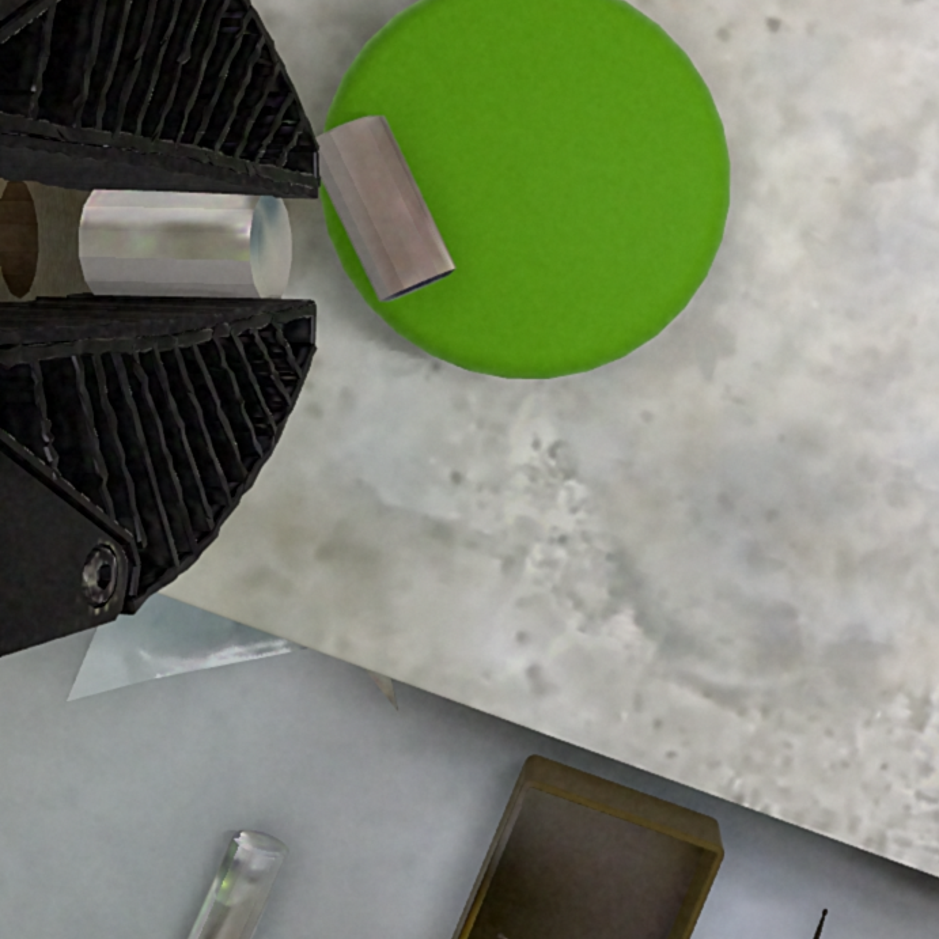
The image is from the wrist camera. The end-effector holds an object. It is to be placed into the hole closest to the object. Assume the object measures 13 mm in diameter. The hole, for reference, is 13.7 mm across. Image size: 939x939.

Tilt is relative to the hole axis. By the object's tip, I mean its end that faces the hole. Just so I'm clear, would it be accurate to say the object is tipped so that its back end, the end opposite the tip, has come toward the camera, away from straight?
Yes
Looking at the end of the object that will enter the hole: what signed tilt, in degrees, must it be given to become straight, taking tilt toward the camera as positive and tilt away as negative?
9.6°
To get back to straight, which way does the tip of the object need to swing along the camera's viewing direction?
Toward the camera
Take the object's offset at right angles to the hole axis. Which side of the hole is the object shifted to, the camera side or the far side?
The camera side, 2 mm.
